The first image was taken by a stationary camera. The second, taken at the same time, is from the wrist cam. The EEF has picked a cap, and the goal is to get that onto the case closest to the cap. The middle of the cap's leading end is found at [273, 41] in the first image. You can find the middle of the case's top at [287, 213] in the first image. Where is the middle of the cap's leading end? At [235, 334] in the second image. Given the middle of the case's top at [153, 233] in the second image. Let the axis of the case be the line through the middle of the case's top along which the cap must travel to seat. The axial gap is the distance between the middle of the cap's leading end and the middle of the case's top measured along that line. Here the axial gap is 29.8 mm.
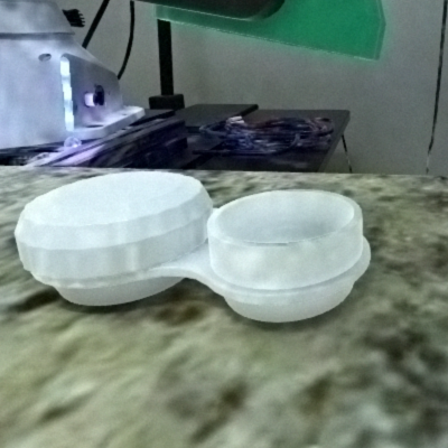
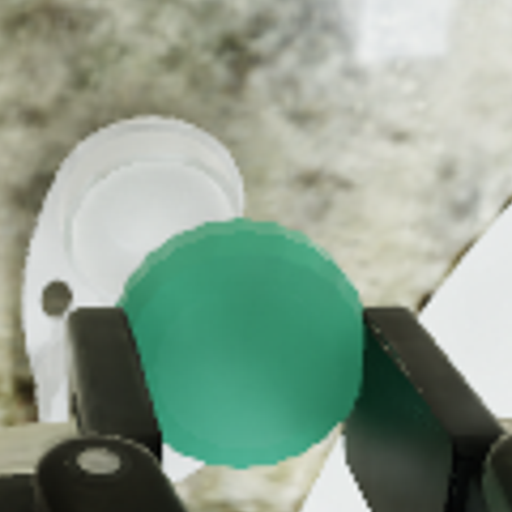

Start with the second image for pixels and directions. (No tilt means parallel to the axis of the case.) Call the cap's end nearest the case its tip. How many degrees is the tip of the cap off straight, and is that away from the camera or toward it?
11°, away from the camera
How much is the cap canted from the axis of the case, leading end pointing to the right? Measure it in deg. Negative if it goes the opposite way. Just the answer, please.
+1
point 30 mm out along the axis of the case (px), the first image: [277, 40]
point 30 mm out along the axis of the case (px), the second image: [185, 347]
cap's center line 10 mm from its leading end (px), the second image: [245, 367]
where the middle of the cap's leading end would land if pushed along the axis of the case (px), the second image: [196, 223]
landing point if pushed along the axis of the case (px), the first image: [284, 227]
